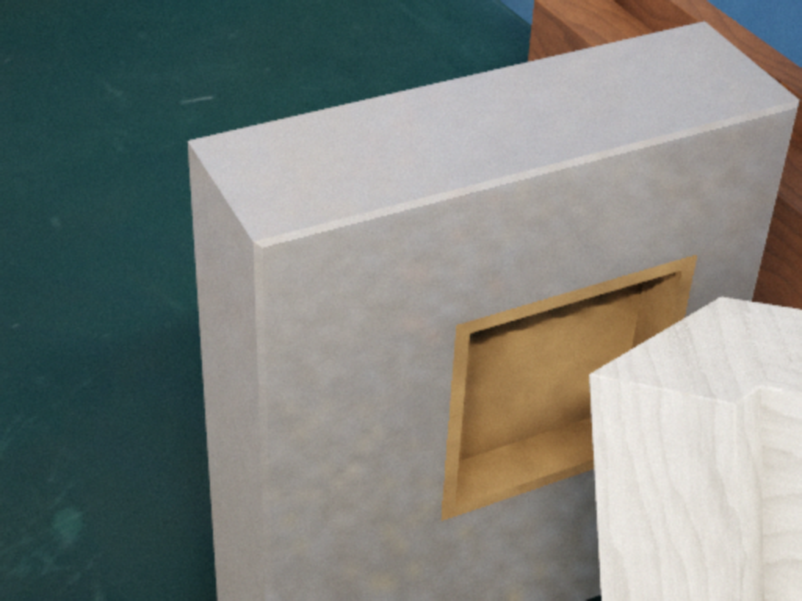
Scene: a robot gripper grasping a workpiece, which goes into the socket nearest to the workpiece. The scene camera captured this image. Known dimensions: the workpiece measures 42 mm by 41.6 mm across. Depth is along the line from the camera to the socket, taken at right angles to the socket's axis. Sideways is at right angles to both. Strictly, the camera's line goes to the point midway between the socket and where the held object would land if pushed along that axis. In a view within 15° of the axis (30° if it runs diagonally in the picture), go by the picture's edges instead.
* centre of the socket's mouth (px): [565, 391]
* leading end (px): [662, 447]
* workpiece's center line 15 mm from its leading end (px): [740, 465]
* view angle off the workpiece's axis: 61°
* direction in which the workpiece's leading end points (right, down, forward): [-0.76, -0.14, 0.64]
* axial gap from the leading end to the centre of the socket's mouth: 25.1 mm
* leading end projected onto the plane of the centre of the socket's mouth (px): [586, 356]
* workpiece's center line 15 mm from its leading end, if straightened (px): [712, 507]
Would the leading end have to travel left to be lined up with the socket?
yes
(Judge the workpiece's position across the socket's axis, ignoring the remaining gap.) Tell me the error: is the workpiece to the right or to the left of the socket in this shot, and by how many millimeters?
To the right, 6.9 millimeters
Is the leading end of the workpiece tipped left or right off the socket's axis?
left
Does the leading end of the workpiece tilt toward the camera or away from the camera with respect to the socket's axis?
away
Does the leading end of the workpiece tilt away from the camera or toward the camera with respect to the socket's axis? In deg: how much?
away, 3°
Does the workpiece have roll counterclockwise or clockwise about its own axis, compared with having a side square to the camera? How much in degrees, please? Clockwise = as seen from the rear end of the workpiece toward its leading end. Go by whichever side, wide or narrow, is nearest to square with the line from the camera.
counterclockwise, 28°
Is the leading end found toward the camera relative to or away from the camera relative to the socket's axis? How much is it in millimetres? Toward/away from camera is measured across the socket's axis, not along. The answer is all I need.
toward, 4.2 mm
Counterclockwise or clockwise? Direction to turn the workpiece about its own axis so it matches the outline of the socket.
counterclockwise
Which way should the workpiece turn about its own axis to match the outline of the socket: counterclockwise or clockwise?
counterclockwise
